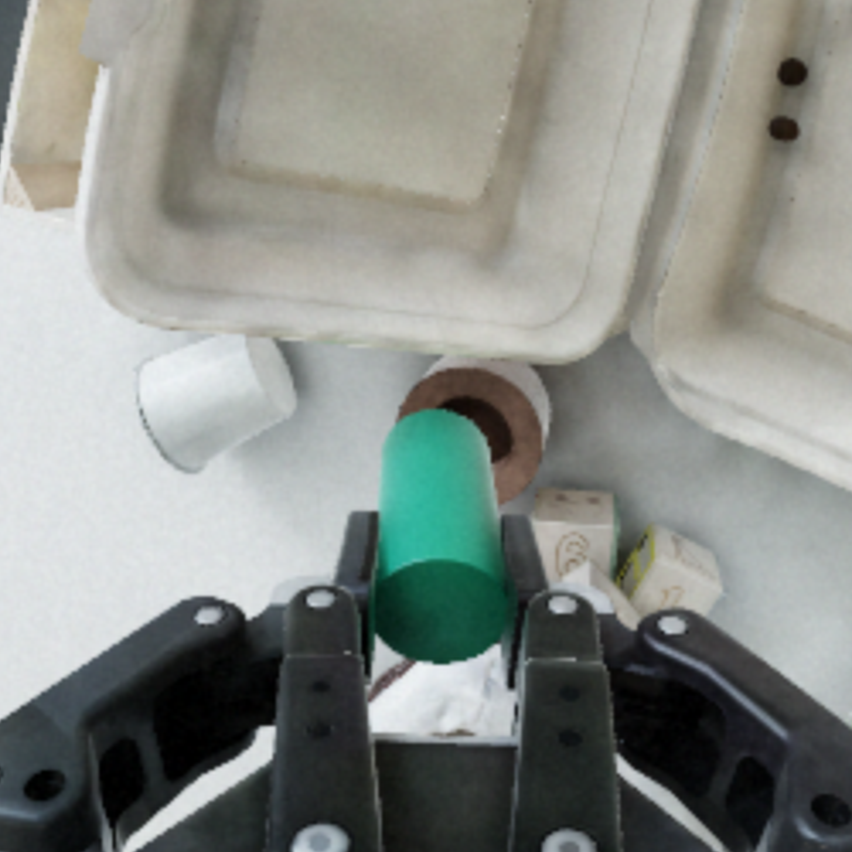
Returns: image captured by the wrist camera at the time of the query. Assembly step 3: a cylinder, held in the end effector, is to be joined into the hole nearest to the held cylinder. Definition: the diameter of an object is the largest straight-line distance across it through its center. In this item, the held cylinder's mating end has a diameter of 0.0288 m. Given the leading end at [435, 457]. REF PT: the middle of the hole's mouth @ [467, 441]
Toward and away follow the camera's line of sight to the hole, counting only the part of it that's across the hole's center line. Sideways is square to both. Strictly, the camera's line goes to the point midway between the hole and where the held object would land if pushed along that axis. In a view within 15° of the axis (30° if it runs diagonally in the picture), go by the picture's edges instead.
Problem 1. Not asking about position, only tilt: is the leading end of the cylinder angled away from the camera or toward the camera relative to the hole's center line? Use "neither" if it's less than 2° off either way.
Toward
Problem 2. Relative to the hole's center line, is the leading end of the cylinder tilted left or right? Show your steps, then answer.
Leading end at [435, 457]
50 mm back along its center line: [438, 580]
If it were straight, that would be at [385, 541]
The difference has a component of 65.9 px right
At about 4.88 px/mm, that's 65.9 / 4.88 = 13.5 mm
Its rear end leans asin(13.5 / 50) = 16° that way, so its leading end points left
Answer: Left
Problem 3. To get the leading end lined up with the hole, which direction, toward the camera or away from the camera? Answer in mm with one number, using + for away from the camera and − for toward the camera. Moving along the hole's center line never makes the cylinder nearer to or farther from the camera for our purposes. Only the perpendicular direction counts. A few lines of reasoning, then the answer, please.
Leading end at [435, 457], hole at [467, 441]
Gap along the axis ≈ 48.8 mm
Pushed straight in, it lands at [466, 406]
Its miss has a component of 29.6 px toward the camera
Scale that way ≈ 2.91 px/mm
Offset = 29.6 / 2.91 = 10.2 mm
Answer: 10.2
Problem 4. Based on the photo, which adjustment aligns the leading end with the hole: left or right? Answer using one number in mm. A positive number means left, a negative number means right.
-5.8
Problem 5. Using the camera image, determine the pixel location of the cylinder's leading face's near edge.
[460, 413]
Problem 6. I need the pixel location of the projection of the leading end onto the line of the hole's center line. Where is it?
[437, 499]
